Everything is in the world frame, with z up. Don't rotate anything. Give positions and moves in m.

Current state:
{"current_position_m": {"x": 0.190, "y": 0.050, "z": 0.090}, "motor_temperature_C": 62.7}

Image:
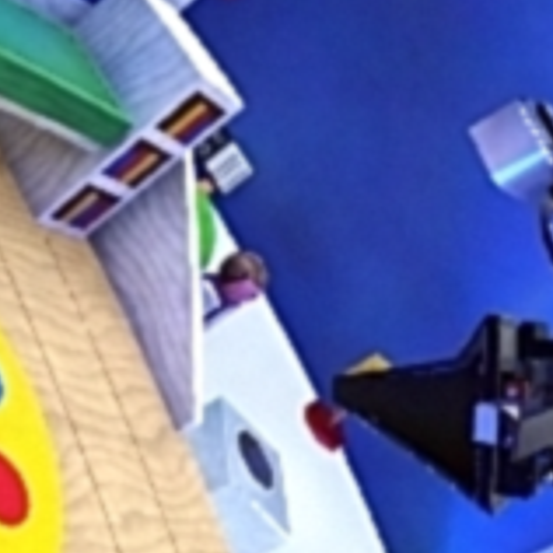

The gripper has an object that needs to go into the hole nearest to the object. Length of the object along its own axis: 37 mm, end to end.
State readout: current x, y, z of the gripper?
{"x": 0.190, "y": 0.050, "z": 0.090}
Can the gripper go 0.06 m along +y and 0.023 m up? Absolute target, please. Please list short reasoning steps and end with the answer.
Now at {"x": 0.190, "y": 0.050, "z": 0.090}
Move by {"x": 0.000, "y": 0.060, "z": 0.023}
x: 0.190 + 0.000 = 0.190
y: 0.050 + 0.060 = 0.110
z: 0.090 + 0.023 = 0.113
Answer: {"x": 0.190, "y": 0.110, "z": 0.113}
